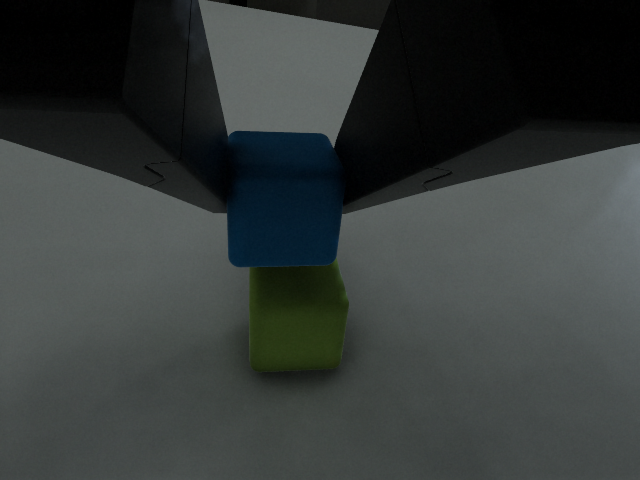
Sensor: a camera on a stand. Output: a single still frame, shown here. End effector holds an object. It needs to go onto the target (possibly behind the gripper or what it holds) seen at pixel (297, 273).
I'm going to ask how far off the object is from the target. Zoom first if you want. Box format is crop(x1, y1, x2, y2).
crop(130, 100, 400, 370)
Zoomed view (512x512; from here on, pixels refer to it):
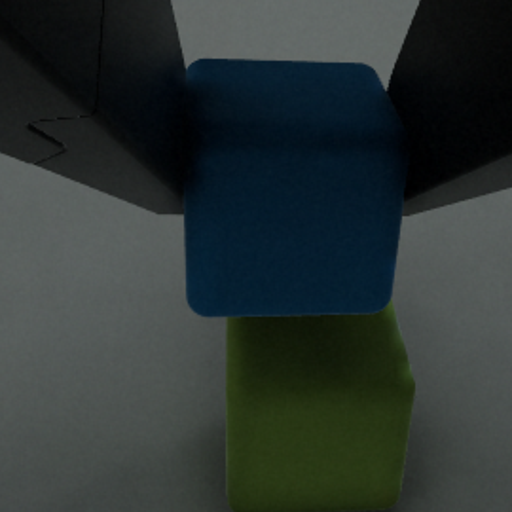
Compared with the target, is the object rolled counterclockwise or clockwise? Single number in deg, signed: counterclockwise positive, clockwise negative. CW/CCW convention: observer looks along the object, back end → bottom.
2.0
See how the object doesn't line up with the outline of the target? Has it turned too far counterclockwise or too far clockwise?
counterclockwise
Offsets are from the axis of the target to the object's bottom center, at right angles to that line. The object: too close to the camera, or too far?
Too close
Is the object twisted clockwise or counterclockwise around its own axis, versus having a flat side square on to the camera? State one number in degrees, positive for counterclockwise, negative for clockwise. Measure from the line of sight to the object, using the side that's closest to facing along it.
6.4
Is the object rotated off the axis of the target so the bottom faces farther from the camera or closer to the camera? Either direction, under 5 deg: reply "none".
none
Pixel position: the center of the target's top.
(317, 329)
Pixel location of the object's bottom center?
(283, 269)
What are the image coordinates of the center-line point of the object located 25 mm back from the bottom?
(291, 100)
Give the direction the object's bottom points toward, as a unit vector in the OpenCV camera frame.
[-0.09, 0.84, 0.53]
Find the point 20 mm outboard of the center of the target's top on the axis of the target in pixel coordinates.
(324, 210)
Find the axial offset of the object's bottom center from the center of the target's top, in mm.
11 mm
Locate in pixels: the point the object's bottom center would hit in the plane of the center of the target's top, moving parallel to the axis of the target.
(281, 333)
